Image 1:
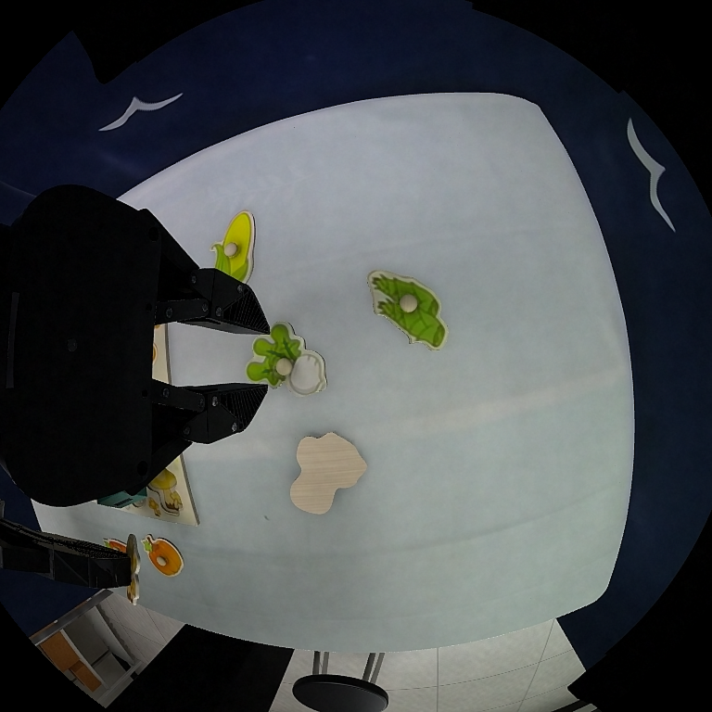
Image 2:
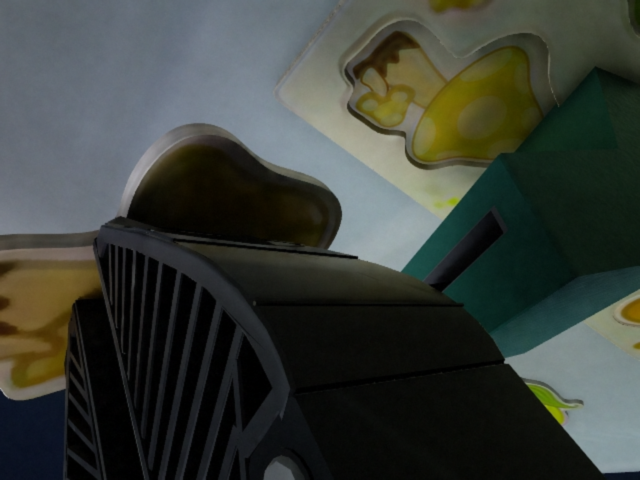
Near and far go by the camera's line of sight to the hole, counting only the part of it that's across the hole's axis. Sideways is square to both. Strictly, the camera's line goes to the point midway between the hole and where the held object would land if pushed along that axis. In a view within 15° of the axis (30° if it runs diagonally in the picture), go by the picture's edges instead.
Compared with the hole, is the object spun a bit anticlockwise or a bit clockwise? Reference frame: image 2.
anticlockwise
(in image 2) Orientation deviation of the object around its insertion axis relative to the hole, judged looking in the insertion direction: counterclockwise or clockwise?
counterclockwise
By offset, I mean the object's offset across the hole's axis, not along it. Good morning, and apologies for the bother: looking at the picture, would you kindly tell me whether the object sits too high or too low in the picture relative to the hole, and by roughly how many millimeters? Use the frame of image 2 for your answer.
Too high, by 13.0 mm
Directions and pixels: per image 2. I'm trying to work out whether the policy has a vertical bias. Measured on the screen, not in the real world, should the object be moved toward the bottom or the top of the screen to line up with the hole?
Bottom
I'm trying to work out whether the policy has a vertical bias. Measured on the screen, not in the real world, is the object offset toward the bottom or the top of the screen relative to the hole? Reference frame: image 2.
Top
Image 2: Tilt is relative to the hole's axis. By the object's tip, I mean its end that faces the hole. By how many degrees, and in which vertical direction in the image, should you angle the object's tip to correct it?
15° down
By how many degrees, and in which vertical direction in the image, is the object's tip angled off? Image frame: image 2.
15° up
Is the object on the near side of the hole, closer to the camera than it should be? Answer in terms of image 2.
Yes
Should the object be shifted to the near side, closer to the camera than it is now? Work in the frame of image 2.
No
